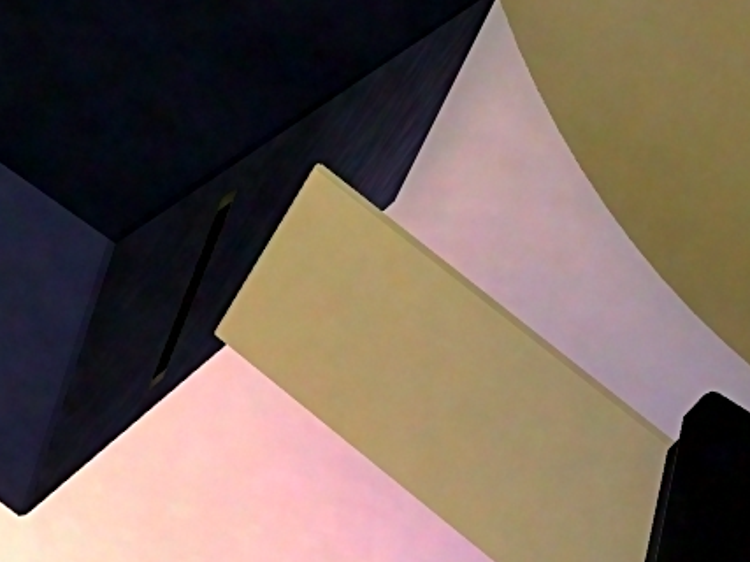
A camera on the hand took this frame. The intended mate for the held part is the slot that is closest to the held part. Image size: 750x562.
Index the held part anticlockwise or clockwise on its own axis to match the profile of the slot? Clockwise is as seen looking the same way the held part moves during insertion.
anticlockwise
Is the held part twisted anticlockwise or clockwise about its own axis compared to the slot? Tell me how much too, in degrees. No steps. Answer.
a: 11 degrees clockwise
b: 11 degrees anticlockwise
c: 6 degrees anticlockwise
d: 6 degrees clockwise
d
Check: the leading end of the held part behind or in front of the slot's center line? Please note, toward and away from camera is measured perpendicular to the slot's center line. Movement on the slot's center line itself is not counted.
in front
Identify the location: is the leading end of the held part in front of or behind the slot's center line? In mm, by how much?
in front, 4.2 mm
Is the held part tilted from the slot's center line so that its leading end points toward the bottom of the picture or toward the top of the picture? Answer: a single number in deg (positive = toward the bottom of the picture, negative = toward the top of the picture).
-4
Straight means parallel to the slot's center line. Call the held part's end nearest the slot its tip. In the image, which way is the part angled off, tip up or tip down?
Tip up
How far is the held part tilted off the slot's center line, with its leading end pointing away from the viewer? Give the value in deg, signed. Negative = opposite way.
-3
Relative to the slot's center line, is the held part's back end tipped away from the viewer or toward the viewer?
away
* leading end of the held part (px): [264, 251]
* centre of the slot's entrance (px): [190, 294]
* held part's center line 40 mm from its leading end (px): [557, 486]
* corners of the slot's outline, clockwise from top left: [217, 211], [232, 201], [166, 368], [152, 379]
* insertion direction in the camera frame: [-0.81, -0.57, 0.17]
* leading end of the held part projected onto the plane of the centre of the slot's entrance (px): [225, 225]
